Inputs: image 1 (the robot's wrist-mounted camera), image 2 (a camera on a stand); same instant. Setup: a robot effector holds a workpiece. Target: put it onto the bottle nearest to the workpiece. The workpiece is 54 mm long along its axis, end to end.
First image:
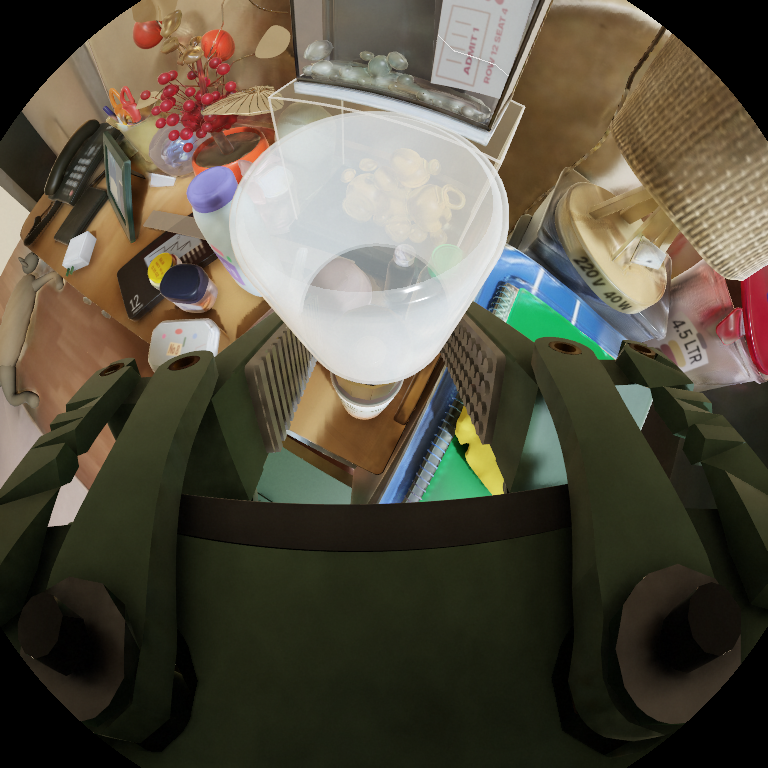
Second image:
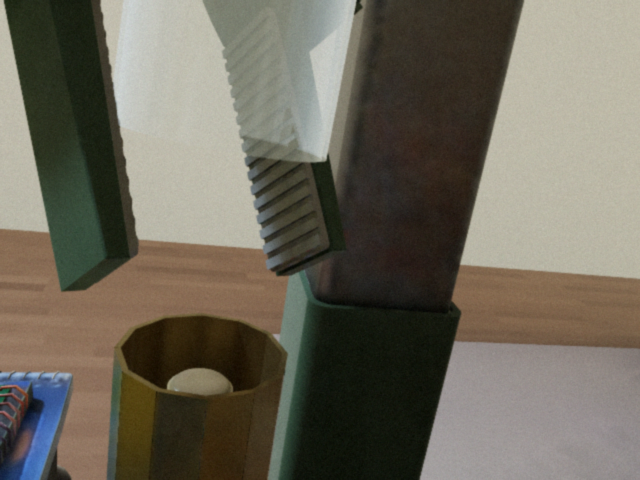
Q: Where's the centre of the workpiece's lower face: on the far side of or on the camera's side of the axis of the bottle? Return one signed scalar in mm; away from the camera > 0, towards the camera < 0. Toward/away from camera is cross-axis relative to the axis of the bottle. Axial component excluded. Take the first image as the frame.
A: -3.5

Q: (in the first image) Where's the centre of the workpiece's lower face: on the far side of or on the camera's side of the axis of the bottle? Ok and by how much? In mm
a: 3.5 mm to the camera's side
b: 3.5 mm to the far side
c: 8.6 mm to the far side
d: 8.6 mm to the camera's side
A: a

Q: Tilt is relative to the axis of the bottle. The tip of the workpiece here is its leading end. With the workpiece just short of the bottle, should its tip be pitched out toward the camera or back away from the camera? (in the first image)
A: Out toward the camera

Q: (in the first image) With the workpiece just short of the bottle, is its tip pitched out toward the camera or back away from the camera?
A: Back away from the camera

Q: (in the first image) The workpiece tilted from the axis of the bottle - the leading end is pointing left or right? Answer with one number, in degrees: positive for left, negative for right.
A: -4.2

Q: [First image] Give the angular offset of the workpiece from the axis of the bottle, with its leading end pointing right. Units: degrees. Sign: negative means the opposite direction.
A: 4.2
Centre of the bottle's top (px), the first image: [370, 345]
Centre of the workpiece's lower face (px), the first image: [375, 308]
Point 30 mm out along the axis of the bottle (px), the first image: [373, 321]
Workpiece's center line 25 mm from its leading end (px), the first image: [372, 268]
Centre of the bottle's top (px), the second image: [204, 350]
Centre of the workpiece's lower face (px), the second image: [221, 139]
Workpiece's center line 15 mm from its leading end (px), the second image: [232, 70]
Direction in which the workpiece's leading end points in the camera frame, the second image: [-0.20, 0.95, 0.22]
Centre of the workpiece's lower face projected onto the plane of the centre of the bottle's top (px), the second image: [199, 343]
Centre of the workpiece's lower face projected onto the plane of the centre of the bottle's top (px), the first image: [369, 352]
